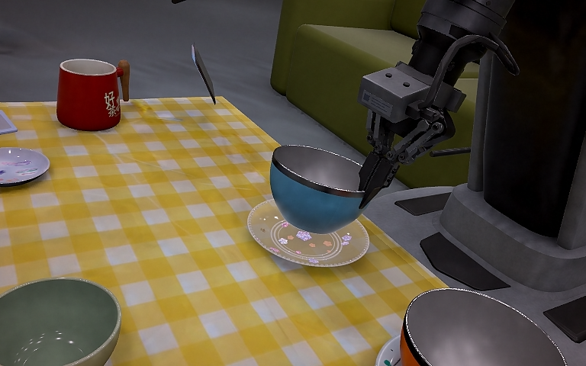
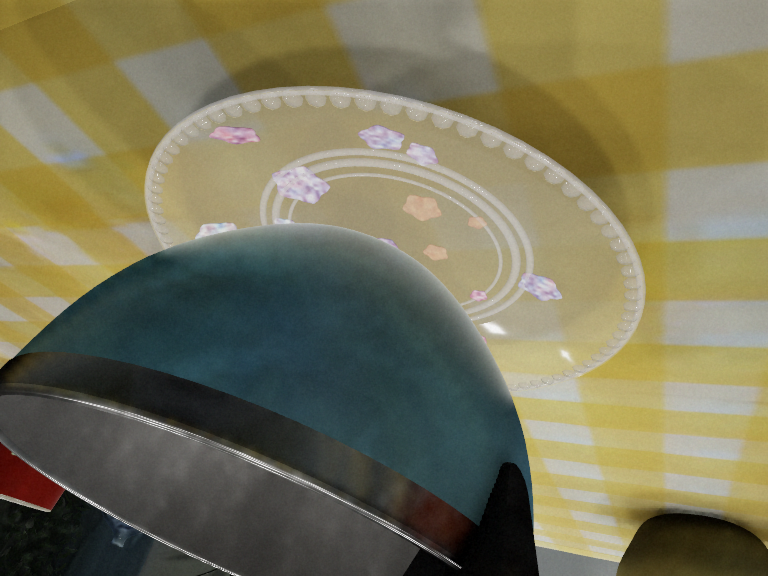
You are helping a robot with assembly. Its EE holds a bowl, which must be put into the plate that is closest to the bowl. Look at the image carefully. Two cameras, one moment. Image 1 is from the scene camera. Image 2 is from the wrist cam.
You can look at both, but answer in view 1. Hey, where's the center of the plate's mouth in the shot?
(308,227)
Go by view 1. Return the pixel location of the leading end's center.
(308,219)
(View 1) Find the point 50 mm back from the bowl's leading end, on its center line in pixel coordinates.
(321,181)
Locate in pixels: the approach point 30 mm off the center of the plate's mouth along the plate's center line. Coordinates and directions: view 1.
(313,205)
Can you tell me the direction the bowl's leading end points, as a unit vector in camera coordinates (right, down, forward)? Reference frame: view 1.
[-0.27, 0.89, 0.36]
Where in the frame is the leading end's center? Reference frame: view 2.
(352,308)
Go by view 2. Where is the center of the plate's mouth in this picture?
(380,291)
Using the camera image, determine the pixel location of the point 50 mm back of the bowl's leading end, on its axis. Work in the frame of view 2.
(280,466)
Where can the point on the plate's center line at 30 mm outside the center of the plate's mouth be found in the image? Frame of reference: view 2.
(353,383)
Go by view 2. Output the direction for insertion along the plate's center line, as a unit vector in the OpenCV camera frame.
[0.24, -0.83, 0.51]
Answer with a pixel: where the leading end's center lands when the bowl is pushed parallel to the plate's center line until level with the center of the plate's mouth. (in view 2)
(359,287)
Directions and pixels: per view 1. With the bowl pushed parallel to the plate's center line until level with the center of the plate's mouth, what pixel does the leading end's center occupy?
(307,224)
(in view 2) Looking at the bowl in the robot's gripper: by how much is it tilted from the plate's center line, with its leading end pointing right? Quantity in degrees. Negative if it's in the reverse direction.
5.6
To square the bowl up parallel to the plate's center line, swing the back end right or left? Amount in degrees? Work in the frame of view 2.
right, 5.6 deg
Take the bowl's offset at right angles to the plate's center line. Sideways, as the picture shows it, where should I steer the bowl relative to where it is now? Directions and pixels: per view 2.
Further right
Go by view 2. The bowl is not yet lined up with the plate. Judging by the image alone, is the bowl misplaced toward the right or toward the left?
Toward the left
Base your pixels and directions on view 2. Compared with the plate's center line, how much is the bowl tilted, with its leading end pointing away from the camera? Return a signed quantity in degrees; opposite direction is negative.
5.9
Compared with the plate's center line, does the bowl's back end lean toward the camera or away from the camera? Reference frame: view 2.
toward
